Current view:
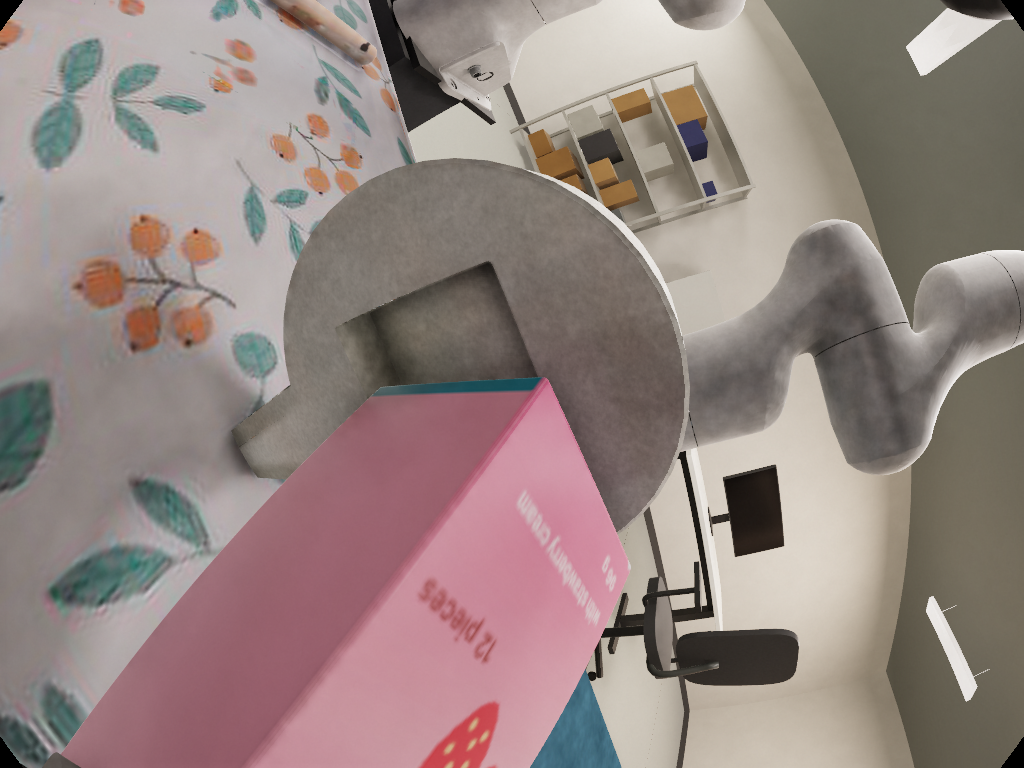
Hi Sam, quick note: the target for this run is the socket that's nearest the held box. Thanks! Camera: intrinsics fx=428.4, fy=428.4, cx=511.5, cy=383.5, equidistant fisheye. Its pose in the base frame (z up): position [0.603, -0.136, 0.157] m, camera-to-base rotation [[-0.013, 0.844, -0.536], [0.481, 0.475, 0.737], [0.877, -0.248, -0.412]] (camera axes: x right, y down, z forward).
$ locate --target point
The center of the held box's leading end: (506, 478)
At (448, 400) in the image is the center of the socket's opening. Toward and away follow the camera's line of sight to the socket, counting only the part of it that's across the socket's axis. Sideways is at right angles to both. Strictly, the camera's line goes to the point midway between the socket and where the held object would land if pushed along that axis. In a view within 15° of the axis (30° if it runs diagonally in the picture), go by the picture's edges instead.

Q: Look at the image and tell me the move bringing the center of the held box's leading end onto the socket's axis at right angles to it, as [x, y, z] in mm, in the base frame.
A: [-9.5, -12.8, -13.4]
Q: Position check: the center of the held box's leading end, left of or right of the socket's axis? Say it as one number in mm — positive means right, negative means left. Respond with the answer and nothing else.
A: 21
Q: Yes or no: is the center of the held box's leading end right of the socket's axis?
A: Yes
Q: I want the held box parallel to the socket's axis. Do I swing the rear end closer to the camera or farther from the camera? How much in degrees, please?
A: Closer, 20°
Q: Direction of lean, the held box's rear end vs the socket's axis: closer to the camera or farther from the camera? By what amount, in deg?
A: Farther, 20°
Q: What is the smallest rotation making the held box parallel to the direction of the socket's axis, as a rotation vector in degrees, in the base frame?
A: [-11, -14, -9]
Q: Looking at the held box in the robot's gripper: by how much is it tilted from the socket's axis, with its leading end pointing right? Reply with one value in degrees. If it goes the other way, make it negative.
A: 2
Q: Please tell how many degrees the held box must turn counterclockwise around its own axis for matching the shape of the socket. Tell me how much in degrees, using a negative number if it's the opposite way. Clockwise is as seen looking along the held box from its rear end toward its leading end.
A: 2
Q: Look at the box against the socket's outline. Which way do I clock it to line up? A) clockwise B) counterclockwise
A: B
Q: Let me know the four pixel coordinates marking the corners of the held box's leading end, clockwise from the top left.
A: (381, 385), (550, 369), (634, 564), (483, 534)
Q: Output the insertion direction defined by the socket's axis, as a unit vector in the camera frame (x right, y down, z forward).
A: [0.30, -0.40, 0.87]
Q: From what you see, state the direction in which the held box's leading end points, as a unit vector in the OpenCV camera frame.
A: [0.49, -0.59, 0.64]
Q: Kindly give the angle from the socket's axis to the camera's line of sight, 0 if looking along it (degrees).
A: 37°
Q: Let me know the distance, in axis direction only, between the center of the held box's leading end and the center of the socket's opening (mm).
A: 13 mm
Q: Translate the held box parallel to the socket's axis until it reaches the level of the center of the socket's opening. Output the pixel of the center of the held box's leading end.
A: (523, 446)
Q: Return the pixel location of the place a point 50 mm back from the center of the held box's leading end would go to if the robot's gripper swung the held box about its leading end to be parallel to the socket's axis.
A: (389, 686)
